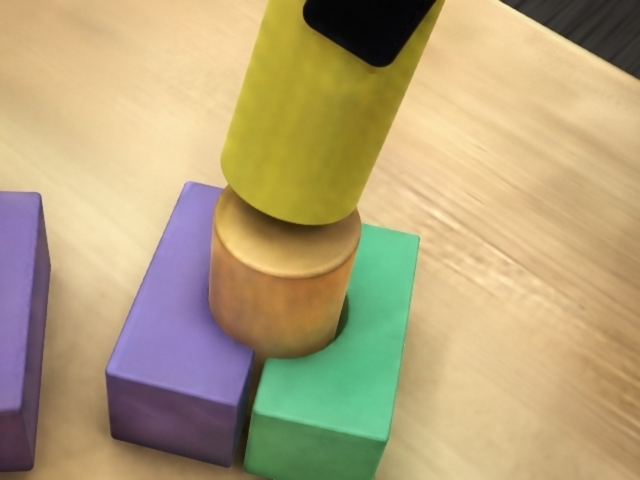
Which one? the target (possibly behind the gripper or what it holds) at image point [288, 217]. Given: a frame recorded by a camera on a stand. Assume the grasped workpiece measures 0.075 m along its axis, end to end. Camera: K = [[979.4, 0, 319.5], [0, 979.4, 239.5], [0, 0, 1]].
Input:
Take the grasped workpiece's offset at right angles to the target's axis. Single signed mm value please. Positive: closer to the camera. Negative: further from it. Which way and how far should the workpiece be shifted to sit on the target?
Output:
7.8
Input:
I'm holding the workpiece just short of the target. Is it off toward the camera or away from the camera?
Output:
It's off away from the camera.
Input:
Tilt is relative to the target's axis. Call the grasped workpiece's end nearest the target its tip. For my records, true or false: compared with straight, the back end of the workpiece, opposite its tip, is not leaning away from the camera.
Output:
False
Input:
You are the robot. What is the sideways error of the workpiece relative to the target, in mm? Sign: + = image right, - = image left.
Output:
-1.3 mm
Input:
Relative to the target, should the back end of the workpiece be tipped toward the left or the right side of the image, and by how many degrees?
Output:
Toward the left side, 10 degrees
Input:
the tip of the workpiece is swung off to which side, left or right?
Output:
left
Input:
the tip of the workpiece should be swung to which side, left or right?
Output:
right
